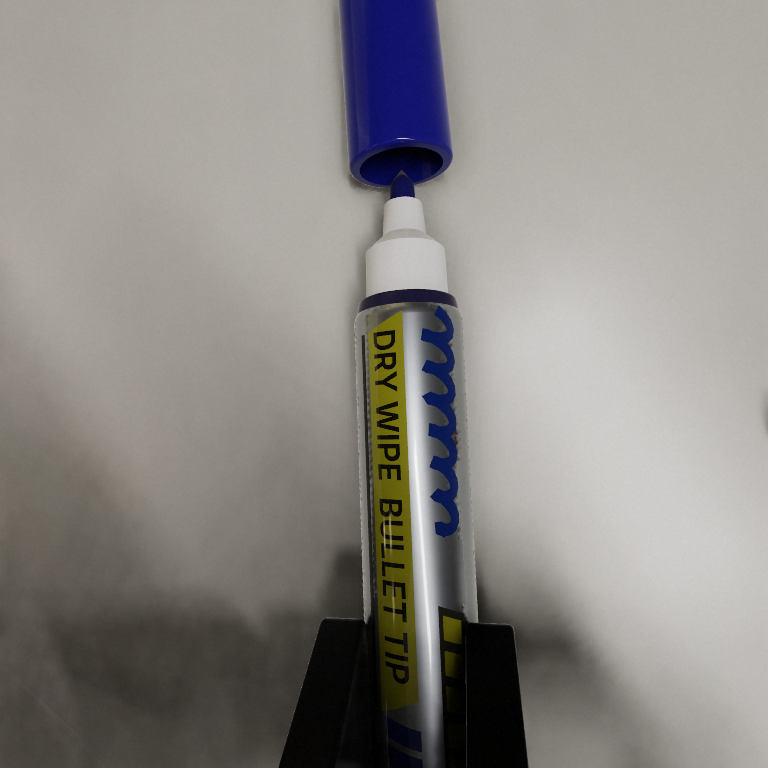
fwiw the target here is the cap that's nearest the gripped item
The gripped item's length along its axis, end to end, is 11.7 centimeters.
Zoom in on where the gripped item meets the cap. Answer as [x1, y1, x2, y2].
[300, 110, 510, 320]
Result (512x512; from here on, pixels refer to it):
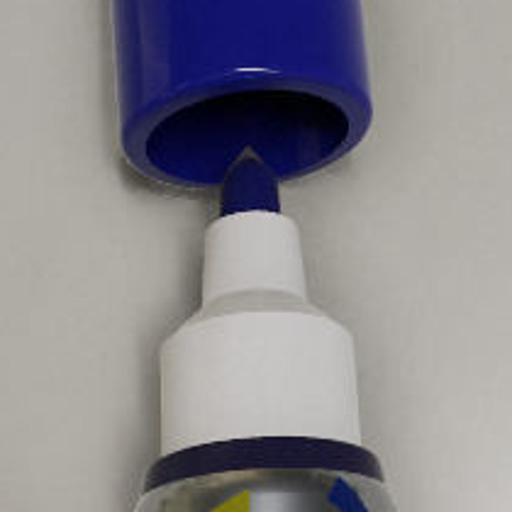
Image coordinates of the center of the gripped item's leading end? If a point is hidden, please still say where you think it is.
(247, 145)
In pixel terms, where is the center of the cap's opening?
(246, 140)
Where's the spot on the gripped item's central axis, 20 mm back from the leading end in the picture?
(258, 402)
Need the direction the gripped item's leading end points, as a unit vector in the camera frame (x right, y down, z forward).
[-0.04, -1.00, 0.07]
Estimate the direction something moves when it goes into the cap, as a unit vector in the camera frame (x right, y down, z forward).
[-0.09, -1.00, -0.04]
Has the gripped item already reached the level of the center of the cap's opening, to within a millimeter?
yes
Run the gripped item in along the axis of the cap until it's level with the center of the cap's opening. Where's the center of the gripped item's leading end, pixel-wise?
(247, 142)
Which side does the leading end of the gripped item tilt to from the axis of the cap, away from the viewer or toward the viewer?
away
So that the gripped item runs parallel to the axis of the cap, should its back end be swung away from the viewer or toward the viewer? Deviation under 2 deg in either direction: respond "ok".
away
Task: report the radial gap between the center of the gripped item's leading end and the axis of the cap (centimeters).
0.02 cm
